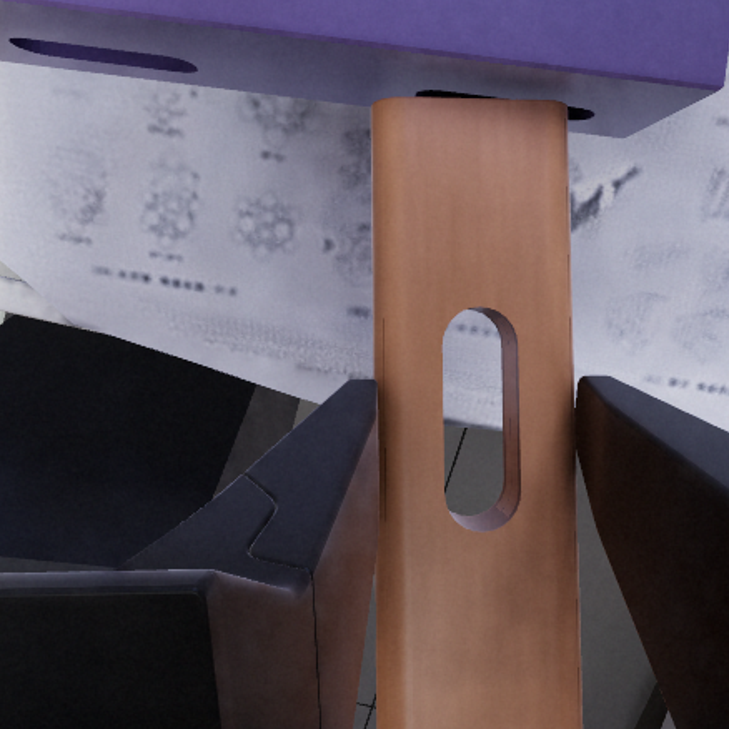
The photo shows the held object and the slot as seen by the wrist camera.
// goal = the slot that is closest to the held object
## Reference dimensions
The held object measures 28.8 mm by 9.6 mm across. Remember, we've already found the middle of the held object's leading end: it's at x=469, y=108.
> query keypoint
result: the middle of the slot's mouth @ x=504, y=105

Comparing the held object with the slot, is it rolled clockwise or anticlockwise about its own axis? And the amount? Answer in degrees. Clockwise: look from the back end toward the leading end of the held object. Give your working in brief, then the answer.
Across its leading end, its midline runs from x=371, y=106 to x=564, y=110
Matched to the slot, that would run from x=371, y=108 to x=566, y=108
So it's rolled about 4° clockwise
Answer: 4° clockwise

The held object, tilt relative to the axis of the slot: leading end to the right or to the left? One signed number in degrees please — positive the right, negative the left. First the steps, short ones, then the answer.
Leading end at x=469, y=108
50 mm back along its center line: x=475, y=454
If it were straight, that would be at x=428, y=445
The difference has a component of 47.2 px to the right
At about 6.91 px/mm, that's 47.2 / 6.91 = 6.8 mm
Its back end leans asin(6.8 / 50) = 8° that way, so its leading end points to the left
Answer: -8

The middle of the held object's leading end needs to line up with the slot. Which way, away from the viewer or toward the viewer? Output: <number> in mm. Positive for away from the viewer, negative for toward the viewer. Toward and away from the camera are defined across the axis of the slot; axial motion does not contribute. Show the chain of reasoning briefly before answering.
Leading end at x=469, y=108, slot at x=504, y=105
Gap along the axis ≈ 4.0 mm
Pushed straight in, it lands at x=472, y=81
Its miss has a component of 21.6 px toward the viewer
Scale that way ≈ 1.55 px/mm
Offset = 21.6 / 1.55 = 13.9 mm
Answer: 13.9

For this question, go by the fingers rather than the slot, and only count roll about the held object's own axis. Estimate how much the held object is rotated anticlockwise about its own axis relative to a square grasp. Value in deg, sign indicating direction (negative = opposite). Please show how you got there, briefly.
Across its leading end, its midline runs from x=371, y=106 to x=564, y=110
Square in the fingers, that would run from x=371, y=109 to x=566, y=107
So it's rolled about 5° clockwise
Answer: -5

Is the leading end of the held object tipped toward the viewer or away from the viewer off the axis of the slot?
away

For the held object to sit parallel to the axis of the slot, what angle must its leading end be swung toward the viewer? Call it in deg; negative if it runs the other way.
5

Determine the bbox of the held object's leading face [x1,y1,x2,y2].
[370, 96, 567, 119]

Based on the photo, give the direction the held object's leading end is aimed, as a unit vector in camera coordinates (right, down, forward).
[-0.01, -1.00, 0.06]

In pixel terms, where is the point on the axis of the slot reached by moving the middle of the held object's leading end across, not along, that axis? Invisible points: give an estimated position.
x=501, y=130
